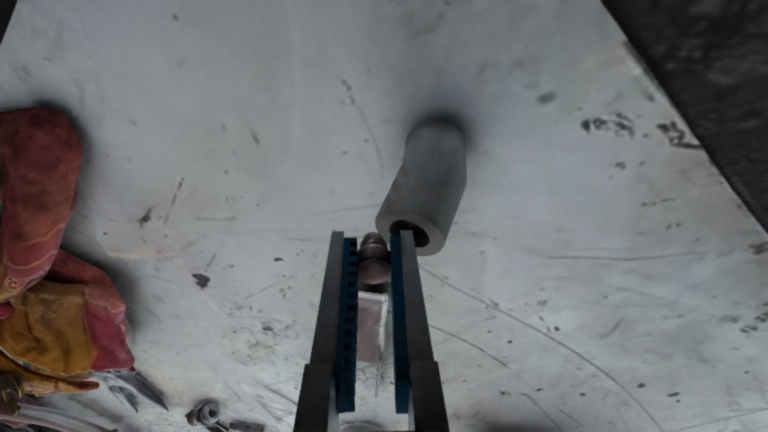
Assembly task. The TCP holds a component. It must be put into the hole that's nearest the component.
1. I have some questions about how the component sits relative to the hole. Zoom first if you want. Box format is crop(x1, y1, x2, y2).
crop(300, 160, 470, 330)
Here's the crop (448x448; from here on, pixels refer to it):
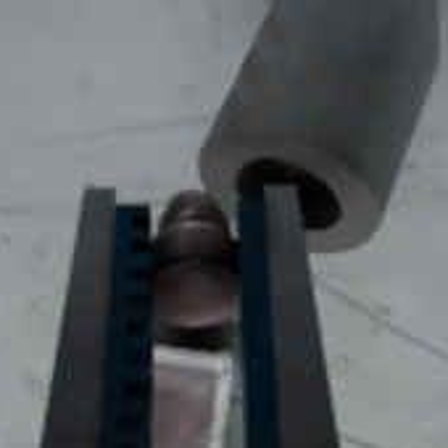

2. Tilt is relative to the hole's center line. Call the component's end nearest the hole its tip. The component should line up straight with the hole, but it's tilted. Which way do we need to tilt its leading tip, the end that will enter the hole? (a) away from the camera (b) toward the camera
b

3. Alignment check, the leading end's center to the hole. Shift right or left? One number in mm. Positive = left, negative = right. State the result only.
-10

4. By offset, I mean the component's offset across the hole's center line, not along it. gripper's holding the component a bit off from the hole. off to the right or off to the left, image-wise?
to the left

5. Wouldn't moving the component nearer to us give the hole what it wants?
No

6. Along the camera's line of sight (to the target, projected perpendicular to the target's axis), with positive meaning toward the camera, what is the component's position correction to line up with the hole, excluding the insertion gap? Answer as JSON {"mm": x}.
{"mm": -5}

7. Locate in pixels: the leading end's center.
(193, 212)

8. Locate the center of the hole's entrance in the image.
(286, 195)

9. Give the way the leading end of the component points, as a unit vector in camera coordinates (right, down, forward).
[-0.01, -0.62, 0.78]

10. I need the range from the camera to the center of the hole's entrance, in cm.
17.1 cm

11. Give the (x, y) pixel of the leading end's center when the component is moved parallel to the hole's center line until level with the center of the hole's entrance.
(226, 142)

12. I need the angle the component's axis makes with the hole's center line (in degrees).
26°
